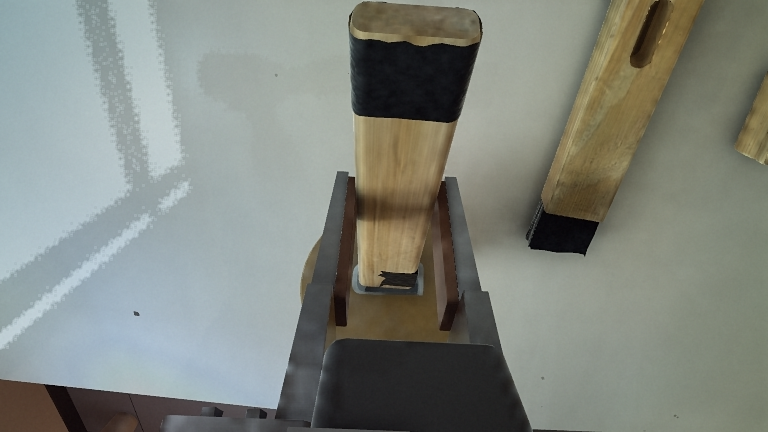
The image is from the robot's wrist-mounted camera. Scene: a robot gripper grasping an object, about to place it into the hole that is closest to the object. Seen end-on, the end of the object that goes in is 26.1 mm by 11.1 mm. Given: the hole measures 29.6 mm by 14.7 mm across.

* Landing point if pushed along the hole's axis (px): [386, 281]
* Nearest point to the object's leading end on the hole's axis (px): [386, 275]
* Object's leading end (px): [386, 278]
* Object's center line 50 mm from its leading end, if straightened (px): [373, 224]
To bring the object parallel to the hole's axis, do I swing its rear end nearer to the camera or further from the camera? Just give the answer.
Further
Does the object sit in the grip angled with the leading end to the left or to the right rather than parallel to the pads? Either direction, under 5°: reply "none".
none
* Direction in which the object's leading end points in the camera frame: [-0.04, 0.50, 0.87]
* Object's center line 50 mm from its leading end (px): [392, 228]
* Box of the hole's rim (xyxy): [356, 264, 418, 292]
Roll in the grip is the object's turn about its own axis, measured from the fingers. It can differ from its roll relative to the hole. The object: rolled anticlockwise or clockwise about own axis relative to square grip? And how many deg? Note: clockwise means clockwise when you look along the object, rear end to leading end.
Clockwise, 1°
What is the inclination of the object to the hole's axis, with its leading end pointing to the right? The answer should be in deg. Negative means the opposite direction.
-7
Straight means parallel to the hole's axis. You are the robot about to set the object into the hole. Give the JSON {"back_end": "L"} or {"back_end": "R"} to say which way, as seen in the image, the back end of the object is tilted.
{"back_end": "R"}
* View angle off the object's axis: 22°
